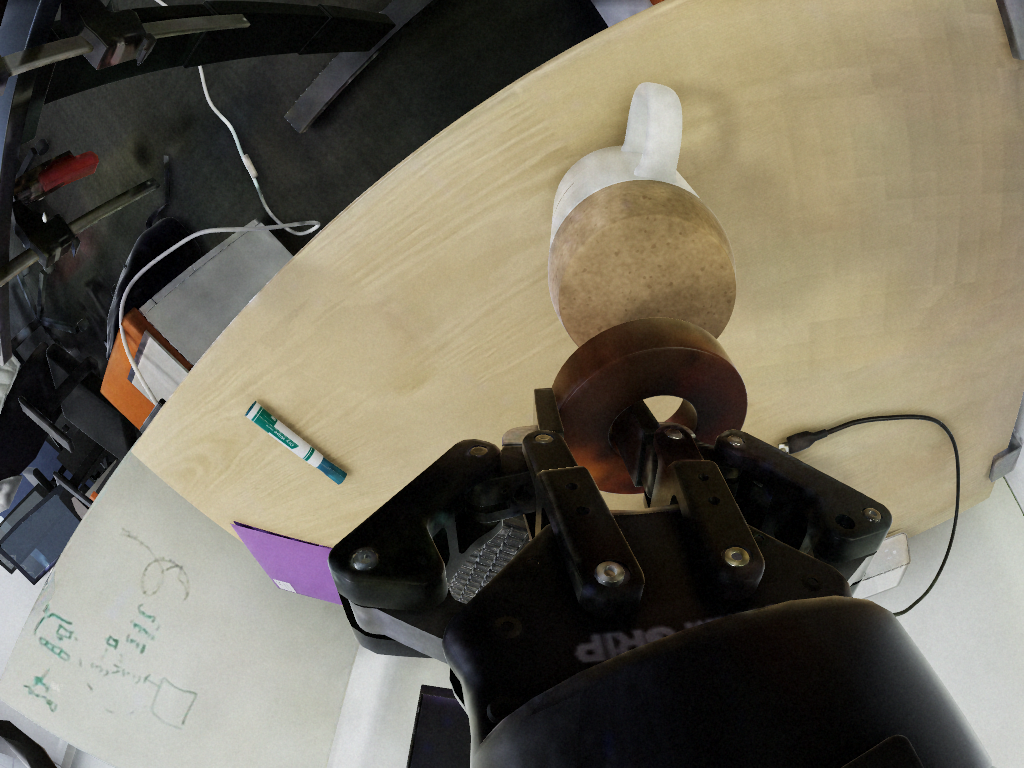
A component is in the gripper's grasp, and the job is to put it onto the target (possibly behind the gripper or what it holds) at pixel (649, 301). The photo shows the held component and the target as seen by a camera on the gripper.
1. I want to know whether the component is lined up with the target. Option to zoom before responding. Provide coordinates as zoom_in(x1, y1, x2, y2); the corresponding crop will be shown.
zoom_in(520, 160, 880, 520)
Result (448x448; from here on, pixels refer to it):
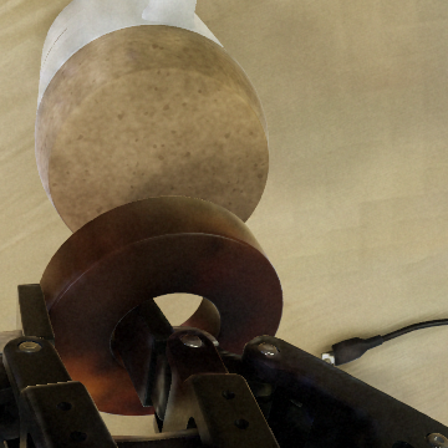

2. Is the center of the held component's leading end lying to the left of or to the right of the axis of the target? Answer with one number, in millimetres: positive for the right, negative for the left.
-10.4

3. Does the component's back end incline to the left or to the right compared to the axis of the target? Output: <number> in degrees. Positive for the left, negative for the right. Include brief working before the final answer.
Leading end at [152, 296]
10 mm back along its center line: [160, 318]
If it were straight, that would be at [156, 318]
The difference has a component of 4.3 px to the right
At about 3.23 px/mm, that's 4.3 / 3.23 = 1.3 mm
Its back end leans asin(1.3 / 10) = 7° that way, so its leading end points to the left
Answer: -7

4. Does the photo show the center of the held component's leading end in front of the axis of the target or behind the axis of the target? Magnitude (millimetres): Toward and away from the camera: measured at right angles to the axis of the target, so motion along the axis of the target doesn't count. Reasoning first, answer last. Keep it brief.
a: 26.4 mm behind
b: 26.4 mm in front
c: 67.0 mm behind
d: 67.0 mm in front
Leading end at [152, 296], target at [160, 175]
Gap along the axis ≈ 28.1 mm
Pushed straight on, it lands at [144, 244]
Its miss has a component of 63.8 px away from the viewer
Scale that way ≈ 2.42 px/mm
Offset = 63.8 / 2.42 = 26.4 mm
Answer: a
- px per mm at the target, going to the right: 3.0
